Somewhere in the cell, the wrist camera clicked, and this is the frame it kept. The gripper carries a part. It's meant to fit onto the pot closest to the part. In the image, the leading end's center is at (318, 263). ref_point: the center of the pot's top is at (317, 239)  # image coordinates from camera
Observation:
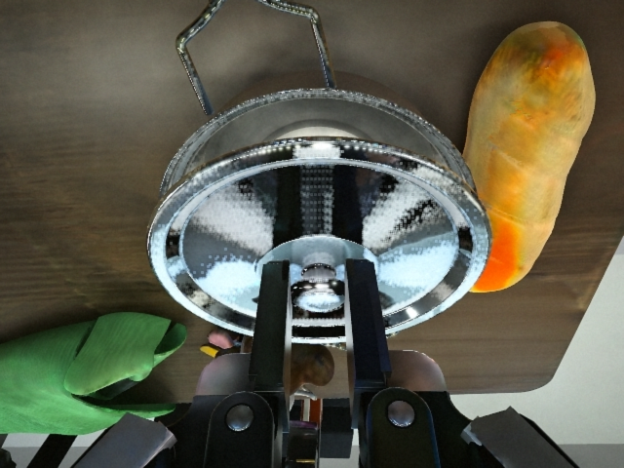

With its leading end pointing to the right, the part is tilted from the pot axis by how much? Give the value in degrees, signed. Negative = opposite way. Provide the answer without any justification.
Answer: -2
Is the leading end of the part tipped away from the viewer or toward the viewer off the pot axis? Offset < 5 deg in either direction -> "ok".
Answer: toward
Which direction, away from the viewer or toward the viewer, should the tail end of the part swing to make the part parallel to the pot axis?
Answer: toward
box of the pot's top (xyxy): [157, 87, 480, 332]
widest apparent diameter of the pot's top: 323 px
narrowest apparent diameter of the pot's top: 244 px
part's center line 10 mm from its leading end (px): (319, 291)
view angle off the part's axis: 55 deg
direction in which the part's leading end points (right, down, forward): [-0.01, -0.78, 0.63]
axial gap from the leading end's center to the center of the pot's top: 10.3 mm
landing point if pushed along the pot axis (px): (318, 240)
